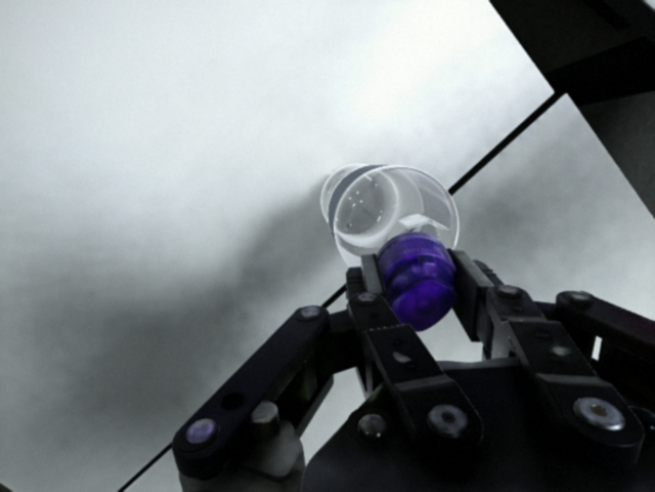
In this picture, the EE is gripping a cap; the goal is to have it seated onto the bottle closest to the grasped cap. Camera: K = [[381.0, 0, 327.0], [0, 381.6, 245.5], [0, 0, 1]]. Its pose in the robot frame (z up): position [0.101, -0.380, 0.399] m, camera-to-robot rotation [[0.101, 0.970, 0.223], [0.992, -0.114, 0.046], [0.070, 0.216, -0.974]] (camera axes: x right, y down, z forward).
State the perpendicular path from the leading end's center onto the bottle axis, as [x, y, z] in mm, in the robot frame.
[-4.0, 9.3, 0.0]
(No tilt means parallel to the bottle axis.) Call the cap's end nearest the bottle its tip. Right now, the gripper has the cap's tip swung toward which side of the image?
Right
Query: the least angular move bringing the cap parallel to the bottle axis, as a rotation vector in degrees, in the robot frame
[-6, -17, 0]
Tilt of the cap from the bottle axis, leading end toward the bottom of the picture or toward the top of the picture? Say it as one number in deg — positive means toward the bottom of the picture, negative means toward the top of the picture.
-17
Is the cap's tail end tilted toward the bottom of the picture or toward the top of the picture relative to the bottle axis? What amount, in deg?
17 degrees down
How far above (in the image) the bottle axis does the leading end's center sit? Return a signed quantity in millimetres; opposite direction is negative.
-4.9
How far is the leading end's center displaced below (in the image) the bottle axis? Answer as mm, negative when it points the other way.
4.9
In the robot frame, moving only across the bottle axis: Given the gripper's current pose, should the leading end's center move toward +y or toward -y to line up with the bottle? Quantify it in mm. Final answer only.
9.3 mm +y
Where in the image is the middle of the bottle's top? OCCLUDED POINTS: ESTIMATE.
(426, 249)
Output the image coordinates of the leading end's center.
(410, 264)
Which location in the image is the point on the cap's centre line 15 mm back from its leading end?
(417, 285)
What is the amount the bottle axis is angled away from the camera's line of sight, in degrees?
23
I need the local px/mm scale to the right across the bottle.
2.2
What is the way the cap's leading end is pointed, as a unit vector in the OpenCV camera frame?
[0.01, -0.49, 0.87]
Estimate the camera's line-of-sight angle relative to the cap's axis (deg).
34
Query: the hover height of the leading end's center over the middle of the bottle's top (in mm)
7.0
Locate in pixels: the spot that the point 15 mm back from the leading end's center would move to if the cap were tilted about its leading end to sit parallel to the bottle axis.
(421, 274)
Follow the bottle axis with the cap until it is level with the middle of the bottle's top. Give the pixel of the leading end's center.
(406, 260)
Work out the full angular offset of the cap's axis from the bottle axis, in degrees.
18
